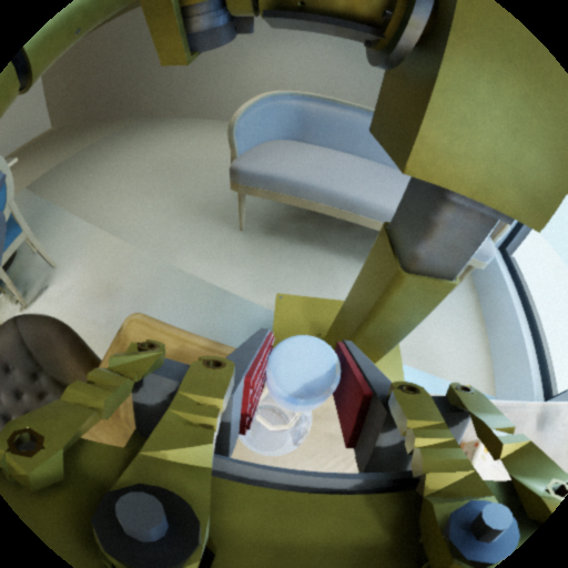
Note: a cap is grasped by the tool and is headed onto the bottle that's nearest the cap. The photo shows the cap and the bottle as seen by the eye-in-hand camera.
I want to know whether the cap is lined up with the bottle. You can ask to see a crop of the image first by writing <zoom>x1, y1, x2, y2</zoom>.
<zoom>210, 300, 350, 440</zoom>
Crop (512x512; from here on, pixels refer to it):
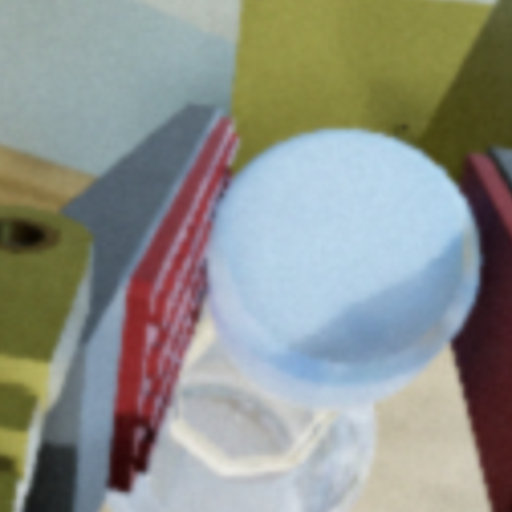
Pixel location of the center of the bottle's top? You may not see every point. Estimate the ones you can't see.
[254, 384]
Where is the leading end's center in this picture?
[330, 296]
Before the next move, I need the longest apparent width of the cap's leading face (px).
238 px
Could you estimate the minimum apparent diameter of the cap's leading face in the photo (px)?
223 px
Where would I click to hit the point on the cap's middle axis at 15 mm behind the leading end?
[340, 266]
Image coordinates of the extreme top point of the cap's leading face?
[327, 187]
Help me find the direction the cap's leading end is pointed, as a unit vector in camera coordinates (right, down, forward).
[-0.03, 0.60, 0.80]
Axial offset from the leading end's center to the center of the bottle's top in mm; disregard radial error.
Unclear when looking along the axis: roughly 14 to 28 mm. A look from the side would help.
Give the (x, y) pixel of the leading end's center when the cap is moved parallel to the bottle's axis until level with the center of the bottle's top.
[311, 324]
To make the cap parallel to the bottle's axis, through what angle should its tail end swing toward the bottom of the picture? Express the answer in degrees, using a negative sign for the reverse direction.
-1
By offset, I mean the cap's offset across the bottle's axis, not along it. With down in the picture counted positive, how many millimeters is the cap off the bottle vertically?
-9.6 mm
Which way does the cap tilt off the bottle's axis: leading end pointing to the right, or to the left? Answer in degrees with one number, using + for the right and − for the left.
+5
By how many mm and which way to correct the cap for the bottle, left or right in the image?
8.4 mm left
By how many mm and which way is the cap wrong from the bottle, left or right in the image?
8.4 mm right
